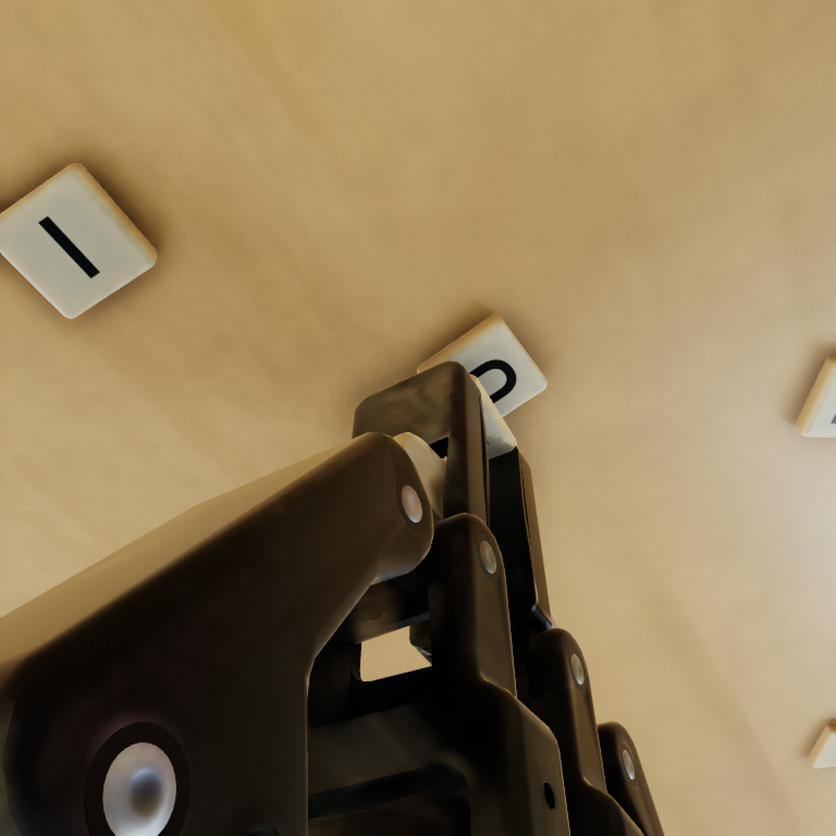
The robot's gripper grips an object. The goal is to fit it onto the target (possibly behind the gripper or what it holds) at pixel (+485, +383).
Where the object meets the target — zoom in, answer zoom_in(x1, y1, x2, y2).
zoom_in(300, 190, 660, 550)
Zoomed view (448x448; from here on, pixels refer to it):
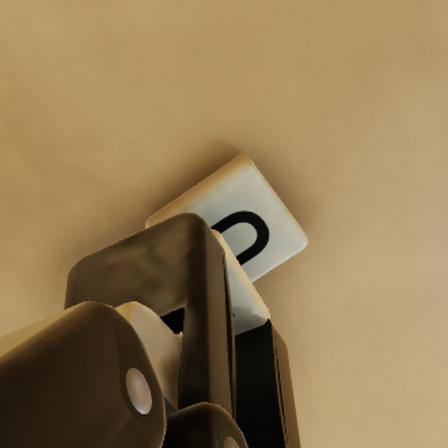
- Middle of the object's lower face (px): (187, 290)
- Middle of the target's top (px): (230, 240)
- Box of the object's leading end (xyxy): [99, 223, 272, 350]
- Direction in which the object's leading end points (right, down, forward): [0.06, -0.67, 0.74]
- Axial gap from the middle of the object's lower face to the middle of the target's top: 7 mm
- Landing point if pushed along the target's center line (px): (178, 264)
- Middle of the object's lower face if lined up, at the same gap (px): (241, 265)
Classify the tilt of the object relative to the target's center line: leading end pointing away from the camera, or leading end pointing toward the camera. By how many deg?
3 degrees toward
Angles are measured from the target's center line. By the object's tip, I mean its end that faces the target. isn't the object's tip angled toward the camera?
yes
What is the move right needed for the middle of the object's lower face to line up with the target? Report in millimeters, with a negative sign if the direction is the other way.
9
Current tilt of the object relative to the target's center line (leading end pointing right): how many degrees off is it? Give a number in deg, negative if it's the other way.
14
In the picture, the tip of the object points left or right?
right
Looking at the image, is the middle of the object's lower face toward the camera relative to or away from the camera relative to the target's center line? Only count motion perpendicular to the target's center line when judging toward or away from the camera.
Away
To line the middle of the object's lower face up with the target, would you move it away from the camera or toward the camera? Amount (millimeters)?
1 mm toward
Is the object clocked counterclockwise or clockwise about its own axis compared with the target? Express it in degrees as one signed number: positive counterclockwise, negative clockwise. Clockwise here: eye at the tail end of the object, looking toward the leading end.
-6
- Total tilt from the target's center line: 14 degrees
